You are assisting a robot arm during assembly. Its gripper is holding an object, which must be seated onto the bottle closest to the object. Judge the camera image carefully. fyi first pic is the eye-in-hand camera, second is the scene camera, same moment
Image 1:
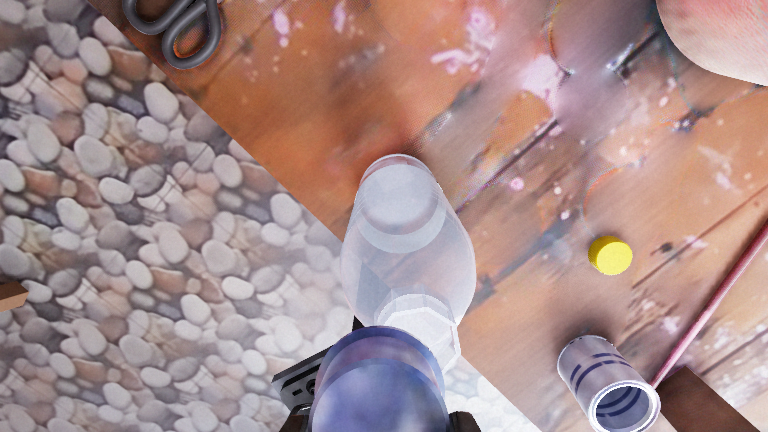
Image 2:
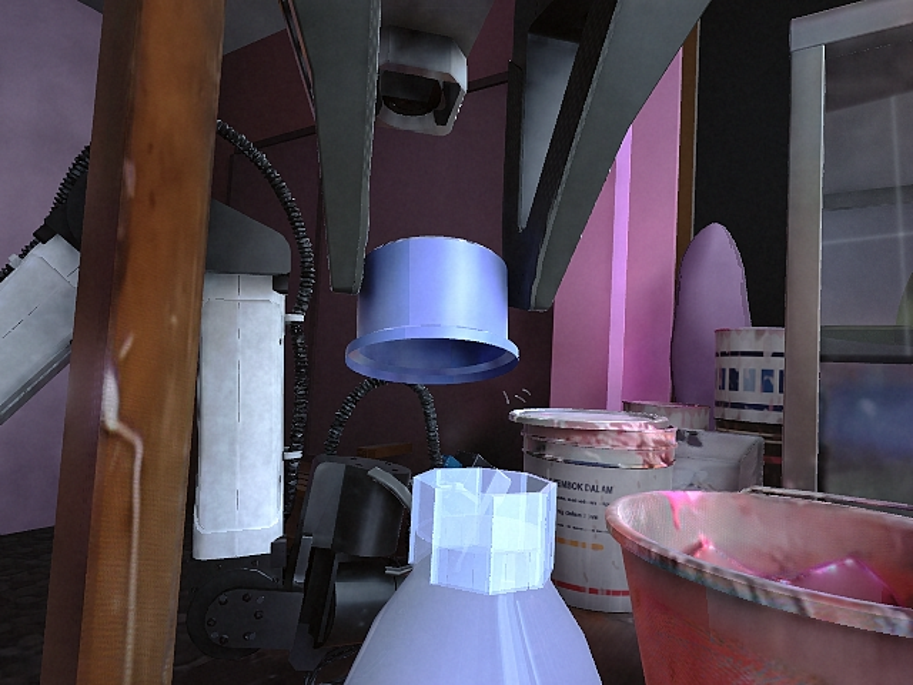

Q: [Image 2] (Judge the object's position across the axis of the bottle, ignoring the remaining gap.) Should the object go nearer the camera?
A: No
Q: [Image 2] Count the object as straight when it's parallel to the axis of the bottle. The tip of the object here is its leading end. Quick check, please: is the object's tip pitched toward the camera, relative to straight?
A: Yes
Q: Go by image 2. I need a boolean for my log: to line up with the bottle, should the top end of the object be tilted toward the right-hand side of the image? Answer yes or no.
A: yes
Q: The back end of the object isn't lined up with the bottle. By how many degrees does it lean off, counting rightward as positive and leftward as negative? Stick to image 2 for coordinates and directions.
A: -3°
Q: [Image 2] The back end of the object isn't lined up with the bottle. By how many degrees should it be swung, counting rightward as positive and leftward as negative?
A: +3°
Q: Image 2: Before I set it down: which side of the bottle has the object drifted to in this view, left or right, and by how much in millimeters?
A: Left, 11.5 millimeters
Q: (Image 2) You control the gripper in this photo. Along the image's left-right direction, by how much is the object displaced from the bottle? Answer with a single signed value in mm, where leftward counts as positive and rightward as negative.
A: +11.5 mm
